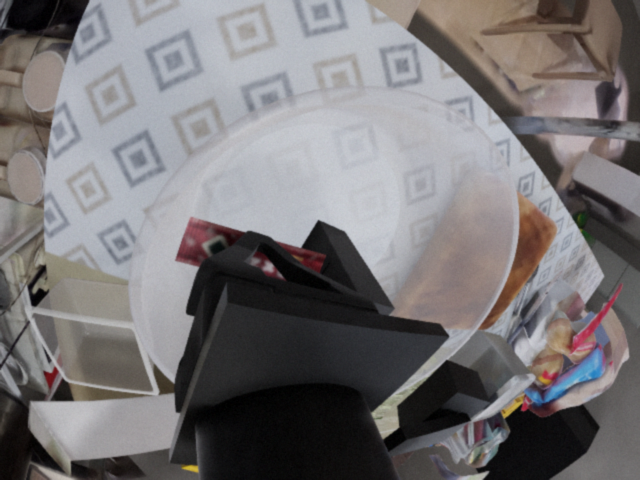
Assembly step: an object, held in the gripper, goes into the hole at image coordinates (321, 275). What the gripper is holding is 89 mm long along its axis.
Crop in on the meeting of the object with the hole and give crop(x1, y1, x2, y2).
crop(90, 110, 360, 380)
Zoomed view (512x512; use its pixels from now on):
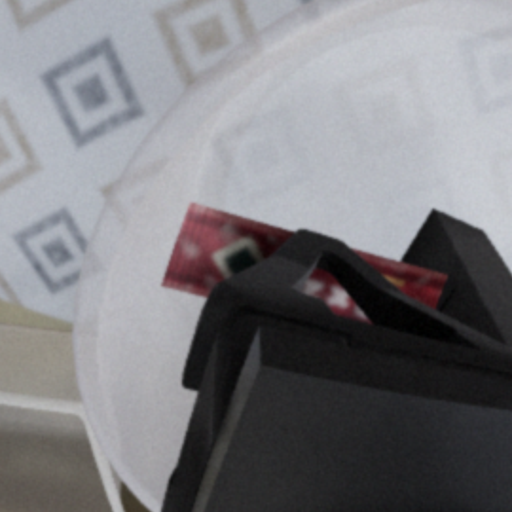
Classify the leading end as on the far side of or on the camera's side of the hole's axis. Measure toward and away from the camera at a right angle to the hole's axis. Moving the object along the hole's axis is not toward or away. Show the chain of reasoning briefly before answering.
Leading end at (434, 310), hole at (438, 312)
Gap along the axis ≈ 8.0 mm
Pushed straight in, it lands at (453, 317)
Its miss has a component of 15.6 px towards the camera
Scale that way ≈ 1.42 px/mm
Offset = 15.6 / 1.42 = 11.0 mm
Final answer: Camera's side
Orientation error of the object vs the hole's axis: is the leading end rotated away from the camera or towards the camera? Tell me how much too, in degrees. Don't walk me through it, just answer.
Away, 2°
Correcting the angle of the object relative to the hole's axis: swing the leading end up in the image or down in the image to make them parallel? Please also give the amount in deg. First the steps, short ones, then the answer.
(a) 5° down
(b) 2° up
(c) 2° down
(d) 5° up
Leading end at (434, 310)
50 mm back along its center line: (295, 277)
If it were straight, that would be at (298, 262)
The difference has a component of 14.8 px down in the image
At about 3.3 px/mm, that's 14.8 / 3.3 = 4.5 mm
Its tail end leans asin(4.5 / 50) = 5° that way, so its leading end points up in the image
Final answer: a
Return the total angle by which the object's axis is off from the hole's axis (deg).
5°
